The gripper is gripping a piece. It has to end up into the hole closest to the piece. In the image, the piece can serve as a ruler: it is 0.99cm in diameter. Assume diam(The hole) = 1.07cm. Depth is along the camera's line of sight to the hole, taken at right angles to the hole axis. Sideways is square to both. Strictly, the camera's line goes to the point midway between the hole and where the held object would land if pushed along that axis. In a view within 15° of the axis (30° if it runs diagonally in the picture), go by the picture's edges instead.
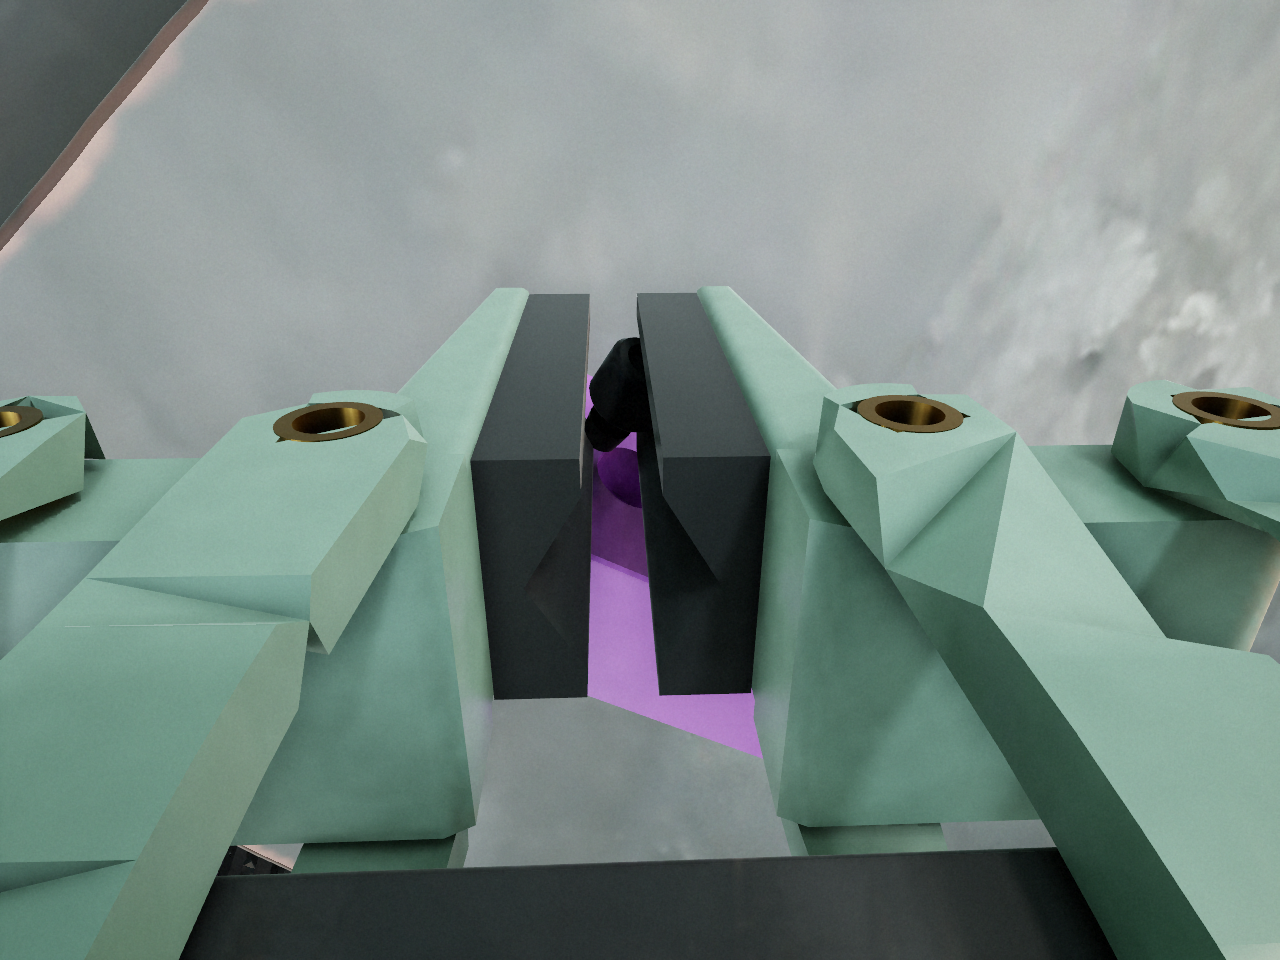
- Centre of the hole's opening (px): (632, 477)
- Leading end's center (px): (597, 438)
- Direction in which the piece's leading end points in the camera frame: [-0.49, 0.60, 0.63]
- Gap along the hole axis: 3 mm
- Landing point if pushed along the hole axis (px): (587, 455)
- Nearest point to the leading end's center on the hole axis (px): (644, 461)
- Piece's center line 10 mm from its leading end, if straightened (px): (632, 385)
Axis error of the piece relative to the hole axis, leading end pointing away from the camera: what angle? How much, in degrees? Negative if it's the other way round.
0
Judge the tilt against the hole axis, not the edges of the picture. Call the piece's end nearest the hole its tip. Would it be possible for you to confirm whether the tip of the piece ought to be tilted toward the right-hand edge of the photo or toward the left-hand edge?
It ought to be tilted toward the right-hand edge.
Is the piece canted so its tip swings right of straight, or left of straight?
Left
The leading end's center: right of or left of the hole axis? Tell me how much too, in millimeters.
Left, 7 mm
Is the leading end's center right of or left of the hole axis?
Left
